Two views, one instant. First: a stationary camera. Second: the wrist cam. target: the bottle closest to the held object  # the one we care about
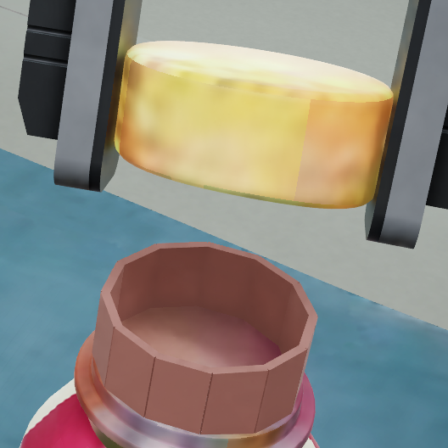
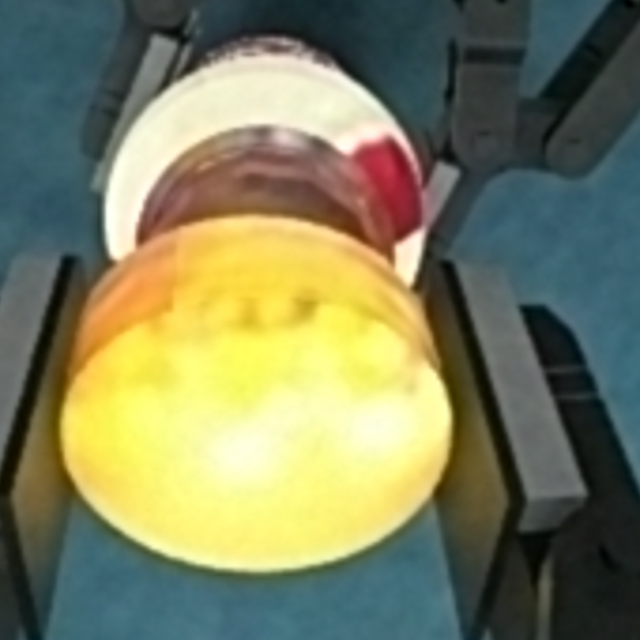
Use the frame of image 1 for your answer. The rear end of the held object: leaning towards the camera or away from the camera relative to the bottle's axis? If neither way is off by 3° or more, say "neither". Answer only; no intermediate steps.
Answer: Away

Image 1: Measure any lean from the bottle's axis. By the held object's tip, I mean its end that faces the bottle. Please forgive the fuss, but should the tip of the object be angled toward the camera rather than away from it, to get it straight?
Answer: No

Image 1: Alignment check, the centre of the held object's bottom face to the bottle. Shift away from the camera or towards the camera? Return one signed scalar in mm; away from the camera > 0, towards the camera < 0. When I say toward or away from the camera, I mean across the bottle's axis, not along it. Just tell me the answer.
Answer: -2
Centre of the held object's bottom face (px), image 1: x=244, y=175
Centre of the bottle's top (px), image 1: x=209, y=303
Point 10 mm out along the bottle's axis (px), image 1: x=219, y=250
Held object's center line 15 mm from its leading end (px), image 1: x=262, y=74
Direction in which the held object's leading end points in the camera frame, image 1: [-0.14, 0.94, 0.30]
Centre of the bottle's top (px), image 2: x=265, y=285
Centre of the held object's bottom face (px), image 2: x=251, y=357
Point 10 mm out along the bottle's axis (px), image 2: x=266, y=307
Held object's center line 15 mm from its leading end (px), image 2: x=252, y=449
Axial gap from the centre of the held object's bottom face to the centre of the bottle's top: 22 mm
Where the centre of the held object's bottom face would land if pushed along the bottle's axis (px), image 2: x=252, y=300
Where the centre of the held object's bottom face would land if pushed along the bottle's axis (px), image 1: x=222, y=298

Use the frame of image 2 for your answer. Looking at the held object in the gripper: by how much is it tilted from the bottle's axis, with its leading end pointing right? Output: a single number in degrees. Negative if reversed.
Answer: -0.6

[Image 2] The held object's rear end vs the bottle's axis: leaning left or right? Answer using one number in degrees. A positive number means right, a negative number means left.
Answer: 0.6

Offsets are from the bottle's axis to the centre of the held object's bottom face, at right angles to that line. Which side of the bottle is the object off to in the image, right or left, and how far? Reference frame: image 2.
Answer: Left, 2 mm

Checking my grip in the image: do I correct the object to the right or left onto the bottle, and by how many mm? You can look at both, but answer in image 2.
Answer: Right, 2 mm
